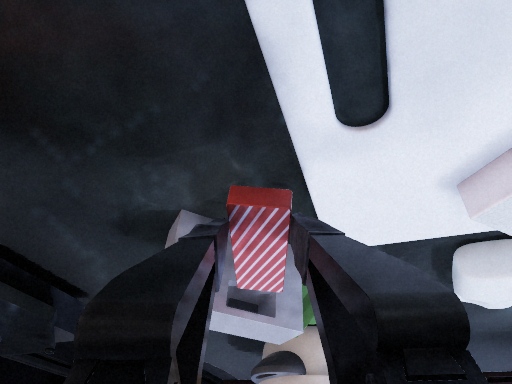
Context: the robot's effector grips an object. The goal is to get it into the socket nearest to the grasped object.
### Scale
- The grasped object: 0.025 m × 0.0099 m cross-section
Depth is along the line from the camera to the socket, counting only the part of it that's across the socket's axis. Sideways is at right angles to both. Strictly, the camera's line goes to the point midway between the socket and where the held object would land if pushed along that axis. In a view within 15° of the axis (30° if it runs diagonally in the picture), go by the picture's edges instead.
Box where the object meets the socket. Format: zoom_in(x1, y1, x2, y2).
zoom_in(200, 130, 440, 370)
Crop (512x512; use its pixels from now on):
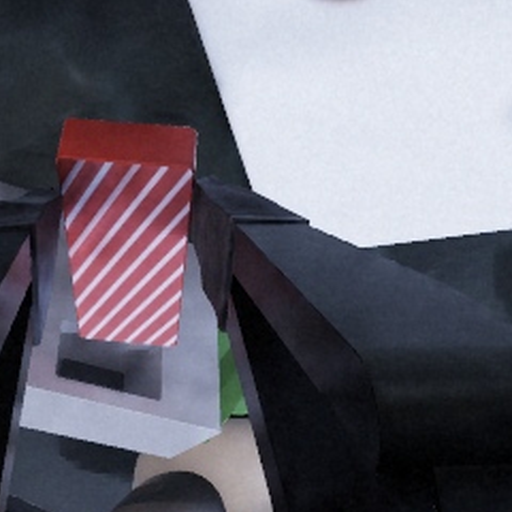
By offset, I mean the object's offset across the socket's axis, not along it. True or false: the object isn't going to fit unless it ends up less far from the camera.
True
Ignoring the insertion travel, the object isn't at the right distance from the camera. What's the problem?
It's too far from the camera.
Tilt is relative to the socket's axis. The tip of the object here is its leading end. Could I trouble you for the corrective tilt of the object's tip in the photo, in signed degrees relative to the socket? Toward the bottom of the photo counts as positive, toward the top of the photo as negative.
-19°
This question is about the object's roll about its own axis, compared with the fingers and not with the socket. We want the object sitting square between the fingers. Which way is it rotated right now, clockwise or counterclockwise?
Right now it's rotated clockwise, by 7°.
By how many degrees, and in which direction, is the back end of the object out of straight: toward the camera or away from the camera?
20°, toward the camera
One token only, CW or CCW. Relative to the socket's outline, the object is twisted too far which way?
CW
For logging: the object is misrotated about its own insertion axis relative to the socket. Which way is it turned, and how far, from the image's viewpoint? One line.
clockwise 3 degrees
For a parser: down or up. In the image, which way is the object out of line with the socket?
up
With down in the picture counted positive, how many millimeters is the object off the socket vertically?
-4 mm
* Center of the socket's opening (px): [111, 360]
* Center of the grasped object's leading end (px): [129, 325]
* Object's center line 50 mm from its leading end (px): [128, 219]
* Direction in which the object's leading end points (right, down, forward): [0.02, 0.64, 0.77]
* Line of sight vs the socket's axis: 33°
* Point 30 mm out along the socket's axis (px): [167, 317]
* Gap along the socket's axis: 10 mm
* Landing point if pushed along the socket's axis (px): [111, 339]
